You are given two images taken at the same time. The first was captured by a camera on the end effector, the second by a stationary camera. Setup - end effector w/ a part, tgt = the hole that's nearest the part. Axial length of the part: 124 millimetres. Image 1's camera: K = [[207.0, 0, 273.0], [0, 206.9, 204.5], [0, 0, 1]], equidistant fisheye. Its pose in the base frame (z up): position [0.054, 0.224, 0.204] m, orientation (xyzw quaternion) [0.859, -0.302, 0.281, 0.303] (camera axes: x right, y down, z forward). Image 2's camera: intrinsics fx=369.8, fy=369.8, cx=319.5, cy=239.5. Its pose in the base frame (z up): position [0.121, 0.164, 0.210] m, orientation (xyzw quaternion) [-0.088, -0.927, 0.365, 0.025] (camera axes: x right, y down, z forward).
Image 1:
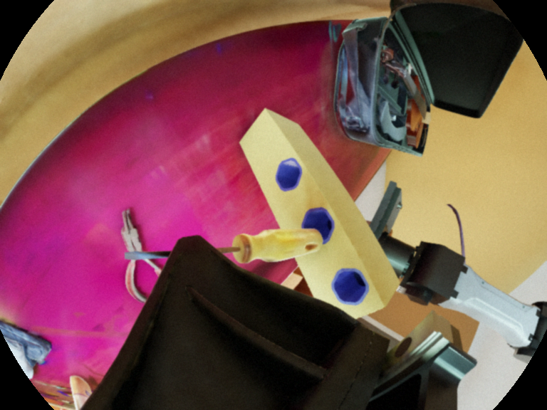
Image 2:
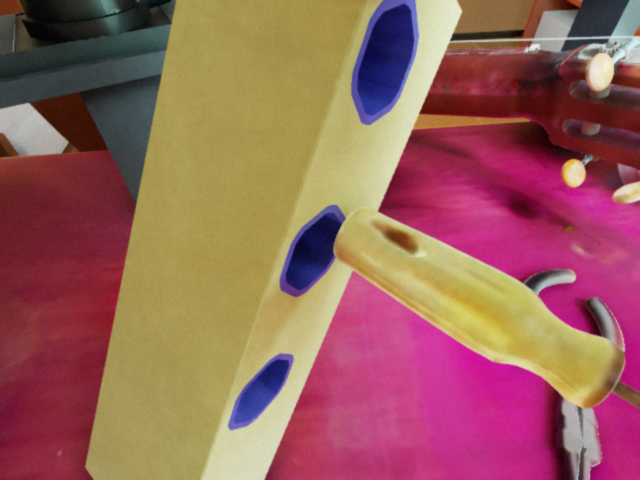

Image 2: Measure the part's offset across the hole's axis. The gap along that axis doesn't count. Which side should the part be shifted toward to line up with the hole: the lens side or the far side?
the lens side
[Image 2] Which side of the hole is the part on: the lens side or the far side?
the far side
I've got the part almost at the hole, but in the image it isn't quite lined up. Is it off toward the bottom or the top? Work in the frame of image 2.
top
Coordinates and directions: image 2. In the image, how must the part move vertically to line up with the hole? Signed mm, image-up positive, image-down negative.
-9.9 mm
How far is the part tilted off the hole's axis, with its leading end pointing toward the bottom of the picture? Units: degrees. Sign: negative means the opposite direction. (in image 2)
-1
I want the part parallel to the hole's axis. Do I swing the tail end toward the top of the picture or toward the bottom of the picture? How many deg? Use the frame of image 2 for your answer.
Up, 1°
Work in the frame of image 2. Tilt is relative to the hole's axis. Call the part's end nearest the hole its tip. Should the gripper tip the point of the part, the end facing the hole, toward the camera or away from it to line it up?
Away from it
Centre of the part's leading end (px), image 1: (313, 240)
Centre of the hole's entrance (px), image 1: (317, 226)
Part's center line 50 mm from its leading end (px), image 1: (263, 246)
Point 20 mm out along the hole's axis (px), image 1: (301, 227)
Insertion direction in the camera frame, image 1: [0.69, 0.03, 0.72]
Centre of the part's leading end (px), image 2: (349, 231)
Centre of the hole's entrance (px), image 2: (315, 252)
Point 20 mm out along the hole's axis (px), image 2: (374, 287)
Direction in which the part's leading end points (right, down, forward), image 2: [-0.78, -0.48, 0.40]
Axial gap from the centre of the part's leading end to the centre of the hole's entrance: 0.50 cm
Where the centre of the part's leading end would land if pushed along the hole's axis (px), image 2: (335, 224)
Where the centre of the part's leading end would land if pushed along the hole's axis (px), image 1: (317, 239)
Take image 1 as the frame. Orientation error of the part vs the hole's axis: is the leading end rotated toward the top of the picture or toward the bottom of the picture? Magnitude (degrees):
Down, 1°
